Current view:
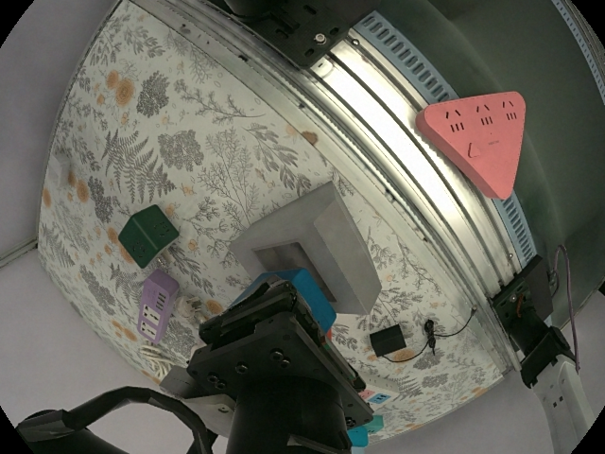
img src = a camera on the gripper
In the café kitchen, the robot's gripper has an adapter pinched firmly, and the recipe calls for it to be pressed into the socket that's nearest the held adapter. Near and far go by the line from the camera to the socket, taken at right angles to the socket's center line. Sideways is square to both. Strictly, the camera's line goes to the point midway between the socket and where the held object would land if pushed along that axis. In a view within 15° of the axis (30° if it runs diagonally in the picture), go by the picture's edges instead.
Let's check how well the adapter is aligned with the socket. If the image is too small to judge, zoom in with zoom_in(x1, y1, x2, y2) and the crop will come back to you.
zoom_in(240, 200, 390, 350)
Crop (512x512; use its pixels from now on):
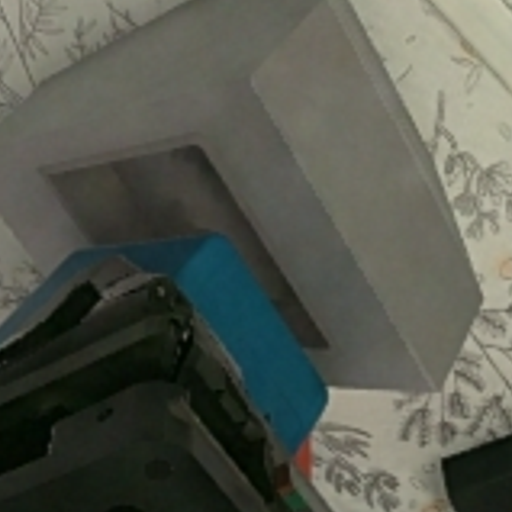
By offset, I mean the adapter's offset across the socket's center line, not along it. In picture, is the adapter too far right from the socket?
Yes
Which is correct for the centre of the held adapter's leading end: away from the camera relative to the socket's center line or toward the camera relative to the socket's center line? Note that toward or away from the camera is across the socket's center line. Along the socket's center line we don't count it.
away
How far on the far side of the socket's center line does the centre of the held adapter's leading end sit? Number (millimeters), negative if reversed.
14.3
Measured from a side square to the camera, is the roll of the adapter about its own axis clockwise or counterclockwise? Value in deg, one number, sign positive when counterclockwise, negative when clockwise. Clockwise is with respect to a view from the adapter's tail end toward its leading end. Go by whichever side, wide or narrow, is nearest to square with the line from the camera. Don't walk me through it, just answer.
-31
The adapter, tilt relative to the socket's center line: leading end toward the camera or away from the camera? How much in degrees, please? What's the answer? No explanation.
1° away
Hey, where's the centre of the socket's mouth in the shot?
(181, 259)
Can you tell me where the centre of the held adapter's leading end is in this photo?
(203, 317)
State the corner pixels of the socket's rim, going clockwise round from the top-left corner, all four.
(46, 174), (199, 143), (332, 349), (168, 342)
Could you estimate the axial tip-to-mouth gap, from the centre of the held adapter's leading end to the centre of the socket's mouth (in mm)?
1.4
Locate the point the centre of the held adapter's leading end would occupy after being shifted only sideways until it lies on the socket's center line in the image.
(178, 263)
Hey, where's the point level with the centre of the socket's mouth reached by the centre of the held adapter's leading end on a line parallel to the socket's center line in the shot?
(206, 313)
